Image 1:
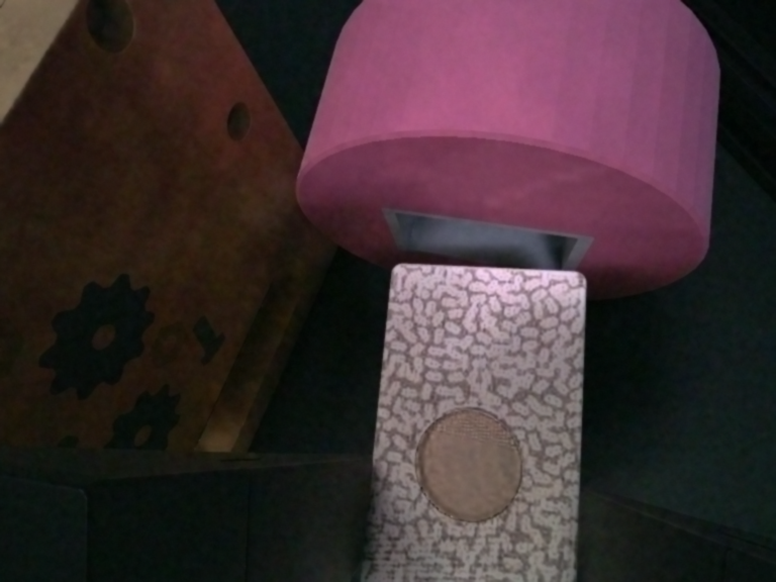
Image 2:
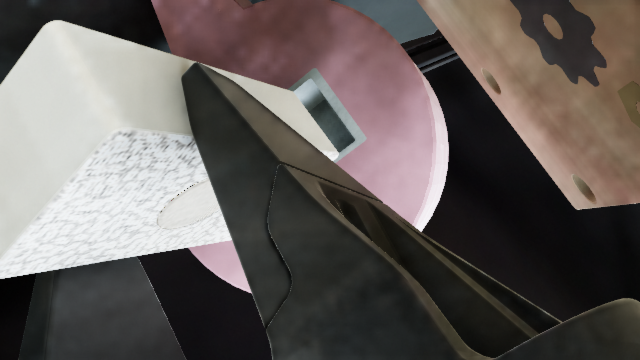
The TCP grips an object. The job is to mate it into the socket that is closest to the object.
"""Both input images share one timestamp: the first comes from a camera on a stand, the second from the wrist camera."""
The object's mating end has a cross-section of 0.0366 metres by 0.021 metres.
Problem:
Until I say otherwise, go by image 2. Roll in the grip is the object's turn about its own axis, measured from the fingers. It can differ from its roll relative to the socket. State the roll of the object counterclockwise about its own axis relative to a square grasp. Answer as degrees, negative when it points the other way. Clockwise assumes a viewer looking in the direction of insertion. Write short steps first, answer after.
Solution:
Across its leading end, its midline runs from [250, 136] to [291, 198]
Square in the fingers, that would run from [250, 135] to [290, 199]
So it's rolled about 1° counterclockwise
Answer: 1
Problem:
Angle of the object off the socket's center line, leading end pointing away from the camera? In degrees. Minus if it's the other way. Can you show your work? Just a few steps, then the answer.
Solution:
Leading end at [270, 166]
50 mm back along its center line: [121, 159]
If it were straight, that would be at [150, 162]
The difference has a component of 30.7 px away from the camera
At about 4.73 px/mm, that's 30.7 / 4.73 = 6.5 mm
Its rear end leans asin(6.5 / 50) = 7° that way, so its leading end points towards the camera
Answer: -7
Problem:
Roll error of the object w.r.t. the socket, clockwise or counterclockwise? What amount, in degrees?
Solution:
Counterclockwise, 3°
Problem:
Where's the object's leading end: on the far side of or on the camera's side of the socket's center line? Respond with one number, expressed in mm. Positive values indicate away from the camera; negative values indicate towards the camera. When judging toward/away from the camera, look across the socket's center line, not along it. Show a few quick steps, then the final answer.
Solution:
Image 2: leading end at [270, 166], socket at [281, 148]
Image 1: leading end at [487, 278], socket at [482, 244]
Let g be the gap along the axis, d the offset away from image 2's camera, and s the offset downward in image 2
s ≈ 5.1 mm
In image 2 it looks 2.4 mm out along the axis: 0.4 g + 0.92 d - 0.04 s = 2.4
In image 1 it looks 6.7 mm out along the axis: 0.93 g + 0.22 d - 0.28 s = 6.7
Solving: g = 9.0 mm, d = -1.1 mm
Answer: -1.1
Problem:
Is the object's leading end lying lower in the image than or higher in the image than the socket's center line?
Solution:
Lower
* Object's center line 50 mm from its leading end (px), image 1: [469, 532]
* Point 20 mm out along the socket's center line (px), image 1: [466, 330]
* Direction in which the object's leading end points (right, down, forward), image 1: [0.11, -0.98, 0.18]
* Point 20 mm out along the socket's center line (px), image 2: [249, 145]
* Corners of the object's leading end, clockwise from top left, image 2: [207, 177], [296, 91], [342, 154], [245, 238]
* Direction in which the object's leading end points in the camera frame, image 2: [0.45, 0.00, 0.90]
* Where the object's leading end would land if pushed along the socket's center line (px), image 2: [283, 167]
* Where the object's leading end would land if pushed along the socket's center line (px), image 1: [494, 238]
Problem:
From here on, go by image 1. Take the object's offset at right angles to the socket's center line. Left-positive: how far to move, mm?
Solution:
2.4 mm
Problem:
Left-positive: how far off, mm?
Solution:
-2.4 mm
